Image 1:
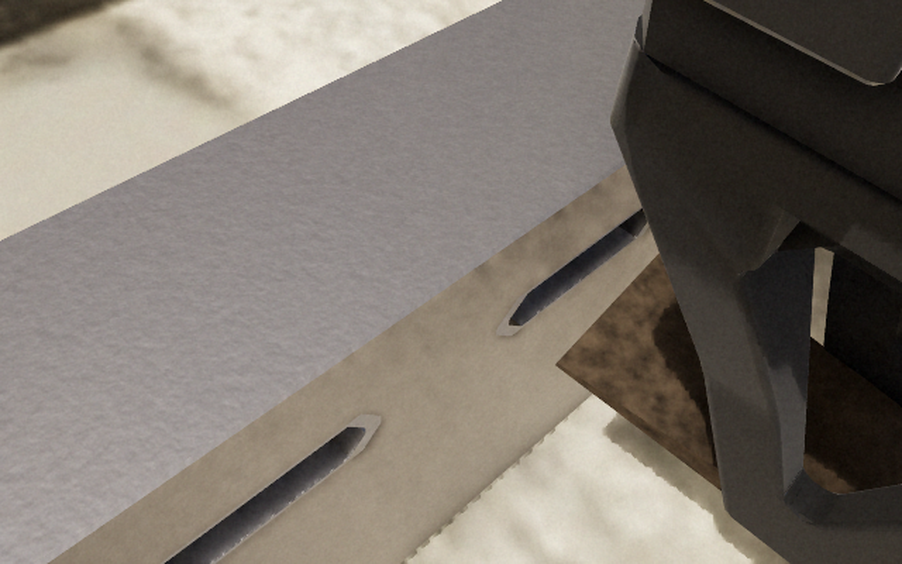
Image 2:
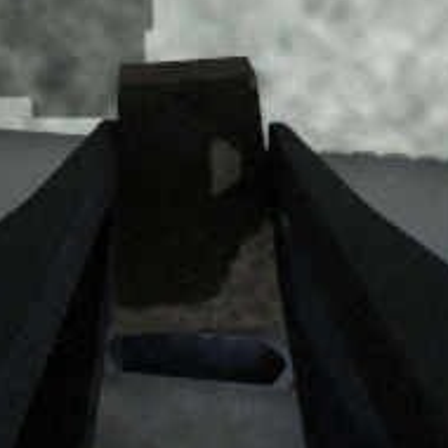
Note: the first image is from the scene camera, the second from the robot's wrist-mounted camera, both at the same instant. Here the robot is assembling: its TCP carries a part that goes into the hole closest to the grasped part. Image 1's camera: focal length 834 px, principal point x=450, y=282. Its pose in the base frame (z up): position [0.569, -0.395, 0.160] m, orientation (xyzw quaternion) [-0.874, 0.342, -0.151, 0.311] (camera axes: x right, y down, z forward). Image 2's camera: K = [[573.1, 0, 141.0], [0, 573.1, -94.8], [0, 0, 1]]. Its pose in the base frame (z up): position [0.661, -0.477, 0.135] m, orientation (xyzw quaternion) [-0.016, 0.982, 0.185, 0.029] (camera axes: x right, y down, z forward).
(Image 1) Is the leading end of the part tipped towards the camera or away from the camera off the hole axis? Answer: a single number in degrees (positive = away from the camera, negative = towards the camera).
-11

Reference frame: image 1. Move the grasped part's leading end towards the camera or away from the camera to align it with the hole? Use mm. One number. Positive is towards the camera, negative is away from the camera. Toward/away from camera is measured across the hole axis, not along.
0

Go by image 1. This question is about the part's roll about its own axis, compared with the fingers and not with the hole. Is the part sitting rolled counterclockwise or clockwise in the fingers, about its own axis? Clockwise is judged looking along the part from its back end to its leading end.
counterclockwise

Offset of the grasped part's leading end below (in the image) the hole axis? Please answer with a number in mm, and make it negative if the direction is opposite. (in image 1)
+1
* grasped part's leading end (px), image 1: x=618, y=294
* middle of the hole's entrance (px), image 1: x=585, y=264
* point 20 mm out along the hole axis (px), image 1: x=684, y=337
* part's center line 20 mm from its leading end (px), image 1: x=720, y=376
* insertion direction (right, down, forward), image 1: [-0.69, -0.57, 0.44]
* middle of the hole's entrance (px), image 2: x=195, y=356
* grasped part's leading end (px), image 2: x=200, y=328
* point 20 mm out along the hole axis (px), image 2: x=201, y=288
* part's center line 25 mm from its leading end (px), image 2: x=194, y=219
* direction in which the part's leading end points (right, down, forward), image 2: [0.06, 0.98, 0.20]
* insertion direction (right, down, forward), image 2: [-0.02, 0.93, 0.36]
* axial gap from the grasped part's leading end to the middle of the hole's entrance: 8 mm
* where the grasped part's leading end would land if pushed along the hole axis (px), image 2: x=197, y=352
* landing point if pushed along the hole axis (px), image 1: x=582, y=268
